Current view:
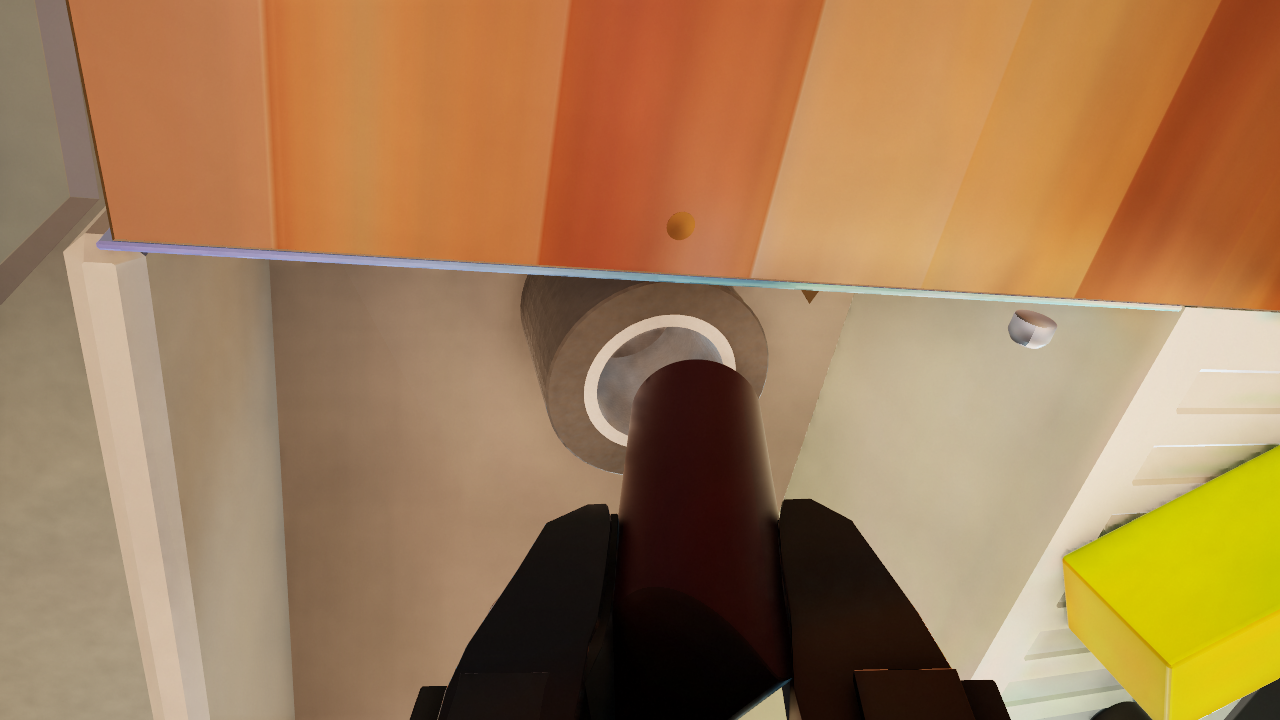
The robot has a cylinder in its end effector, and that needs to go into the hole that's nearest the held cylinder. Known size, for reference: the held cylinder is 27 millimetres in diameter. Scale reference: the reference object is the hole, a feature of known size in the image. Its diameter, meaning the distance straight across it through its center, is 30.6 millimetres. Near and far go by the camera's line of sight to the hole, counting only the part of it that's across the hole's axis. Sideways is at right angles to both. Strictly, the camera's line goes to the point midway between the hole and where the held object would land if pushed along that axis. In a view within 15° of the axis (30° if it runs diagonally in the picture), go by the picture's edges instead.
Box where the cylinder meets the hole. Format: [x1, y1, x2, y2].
[370, 50, 1040, 720]
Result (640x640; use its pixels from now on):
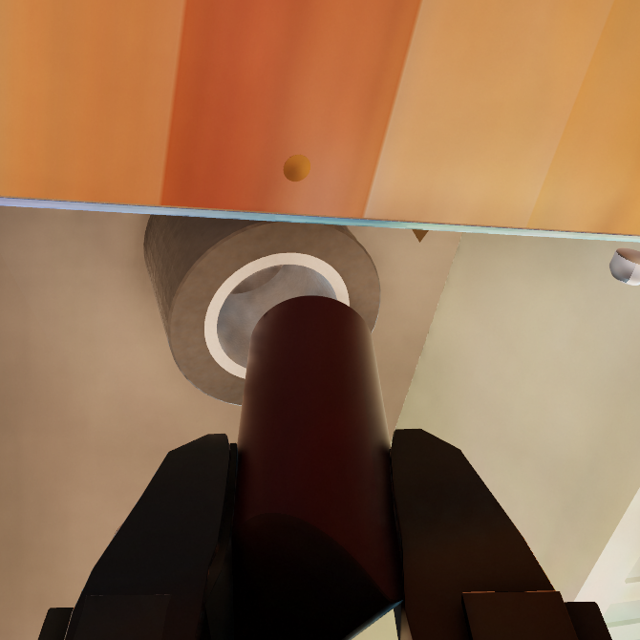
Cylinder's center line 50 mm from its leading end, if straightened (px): (411, 522)
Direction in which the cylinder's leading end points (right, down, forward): [0.05, -0.46, 0.89]
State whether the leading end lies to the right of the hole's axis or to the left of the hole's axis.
Right
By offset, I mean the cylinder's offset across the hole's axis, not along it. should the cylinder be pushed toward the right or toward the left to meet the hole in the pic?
toward the left
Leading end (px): (311, 348)
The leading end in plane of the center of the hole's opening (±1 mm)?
No
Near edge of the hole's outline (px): (252, 273)
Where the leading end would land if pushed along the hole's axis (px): (286, 305)
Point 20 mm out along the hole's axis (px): (304, 368)
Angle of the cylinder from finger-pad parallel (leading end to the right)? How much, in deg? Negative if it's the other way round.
0
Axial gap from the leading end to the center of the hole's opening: 18.5 mm
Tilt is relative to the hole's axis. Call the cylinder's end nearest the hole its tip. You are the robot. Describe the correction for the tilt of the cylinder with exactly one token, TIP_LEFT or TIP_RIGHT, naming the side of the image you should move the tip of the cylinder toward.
TIP_LEFT
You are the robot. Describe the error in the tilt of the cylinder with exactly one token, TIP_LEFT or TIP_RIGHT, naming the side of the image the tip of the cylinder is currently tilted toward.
TIP_RIGHT
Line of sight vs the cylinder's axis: 31°
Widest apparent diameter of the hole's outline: 126 px
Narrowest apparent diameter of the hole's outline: 100 px
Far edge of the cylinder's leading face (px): (333, 396)
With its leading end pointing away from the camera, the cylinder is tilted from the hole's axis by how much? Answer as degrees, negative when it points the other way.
12
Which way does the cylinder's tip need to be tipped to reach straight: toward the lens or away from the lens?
Toward the lens, by 12°.
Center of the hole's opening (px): (278, 320)
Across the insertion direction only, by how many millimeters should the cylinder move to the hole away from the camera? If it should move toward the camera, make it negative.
+2.8 mm
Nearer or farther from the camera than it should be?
nearer
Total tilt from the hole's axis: 19°
